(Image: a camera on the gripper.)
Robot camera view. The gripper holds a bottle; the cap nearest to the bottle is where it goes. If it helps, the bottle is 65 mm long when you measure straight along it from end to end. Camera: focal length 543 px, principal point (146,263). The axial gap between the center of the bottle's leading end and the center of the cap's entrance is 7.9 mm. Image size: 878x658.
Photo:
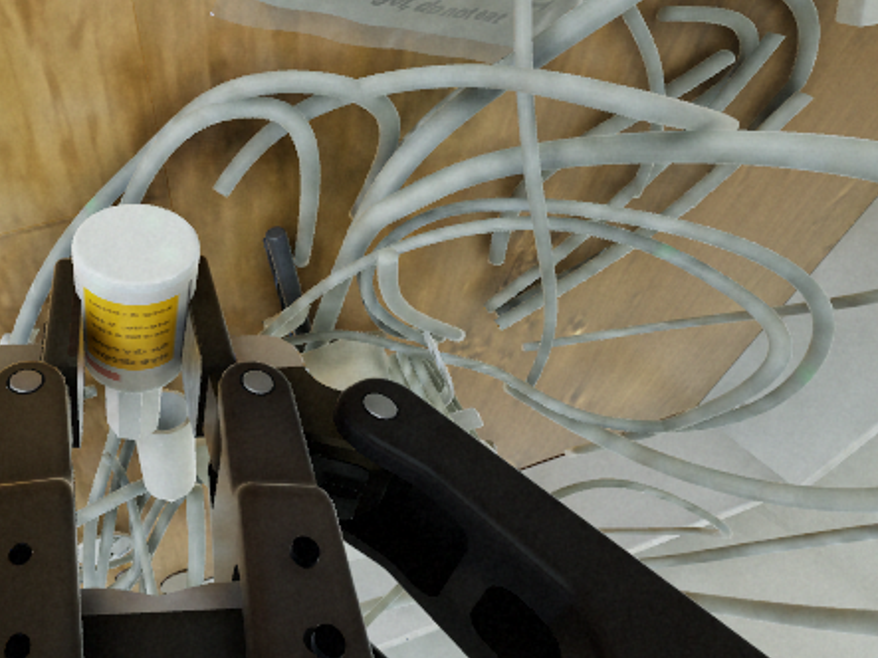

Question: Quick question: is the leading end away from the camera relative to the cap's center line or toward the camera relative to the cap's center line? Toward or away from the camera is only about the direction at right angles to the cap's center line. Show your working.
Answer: Leading end at (133,416), cap at (161,410)
Gap along the axis ≈ 7.9 mm
Pushed straight in, it lands at (136,437)
Its miss has a component of 22.7 px toward the camera
Scale that way ≈ 2.46 px/mm
Offset = 22.7 / 2.46 = 9.2 mm
=> Toward

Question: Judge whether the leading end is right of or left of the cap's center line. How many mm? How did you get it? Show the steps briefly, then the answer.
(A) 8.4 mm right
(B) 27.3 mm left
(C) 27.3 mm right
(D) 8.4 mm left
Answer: Leading end at (133,416), cap at (161,410)
Gap along the axis ≈ 7.9 mm
Pushed straight in, it lands at (136,437)
Its miss has a component of 28.5 px left
Scale that way ≈ 3.41 px/mm
Offset = 28.5 / 3.41 = 8.4 mm
=> D

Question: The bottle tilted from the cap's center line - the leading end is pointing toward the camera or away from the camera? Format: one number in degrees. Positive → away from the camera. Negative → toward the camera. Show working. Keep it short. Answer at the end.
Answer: If it were straight, the bottle would be seen about 47° from end-on
It's seen about 31° from end-on
Its tail end leans 47 - 31 = 16° toward the camera, so its leading end points away from the camera
=> 16
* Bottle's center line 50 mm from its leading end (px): (135,291)
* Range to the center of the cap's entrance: 16.9 cm
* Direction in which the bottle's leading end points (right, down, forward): [-0.02, 0.73, 0.68]
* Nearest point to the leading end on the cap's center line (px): (159,390)
